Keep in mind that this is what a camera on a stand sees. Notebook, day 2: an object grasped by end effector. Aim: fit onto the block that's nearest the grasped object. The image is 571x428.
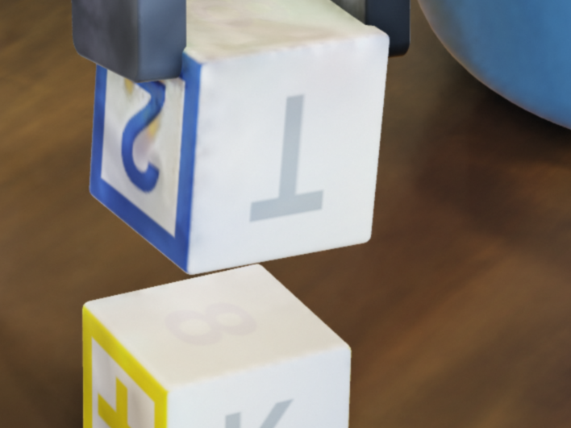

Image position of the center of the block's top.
(215, 322)
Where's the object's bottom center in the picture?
(228, 219)
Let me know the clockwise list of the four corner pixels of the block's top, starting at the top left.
(78, 299), (260, 259), (355, 346), (167, 391)
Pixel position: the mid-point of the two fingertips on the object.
(241, 59)
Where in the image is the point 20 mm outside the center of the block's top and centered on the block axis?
(217, 198)
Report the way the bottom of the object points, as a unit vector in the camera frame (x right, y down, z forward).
[-0.09, 0.91, 0.41]
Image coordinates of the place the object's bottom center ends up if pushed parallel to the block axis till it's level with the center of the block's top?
(227, 329)
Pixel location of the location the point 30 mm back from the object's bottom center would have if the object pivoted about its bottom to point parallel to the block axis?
(231, 22)
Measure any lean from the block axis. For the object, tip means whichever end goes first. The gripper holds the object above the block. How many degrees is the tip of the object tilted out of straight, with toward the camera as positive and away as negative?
+3°
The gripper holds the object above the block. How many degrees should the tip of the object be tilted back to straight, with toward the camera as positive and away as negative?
-3°
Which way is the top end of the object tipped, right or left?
It's tipped right.
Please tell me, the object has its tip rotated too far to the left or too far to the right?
Too far to the left.
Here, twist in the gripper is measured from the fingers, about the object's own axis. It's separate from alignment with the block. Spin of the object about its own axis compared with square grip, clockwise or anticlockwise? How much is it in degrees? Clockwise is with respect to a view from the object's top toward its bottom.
anticlockwise, 3°
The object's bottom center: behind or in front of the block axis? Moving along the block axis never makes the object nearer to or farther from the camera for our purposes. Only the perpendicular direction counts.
in front
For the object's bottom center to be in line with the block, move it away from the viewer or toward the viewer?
away
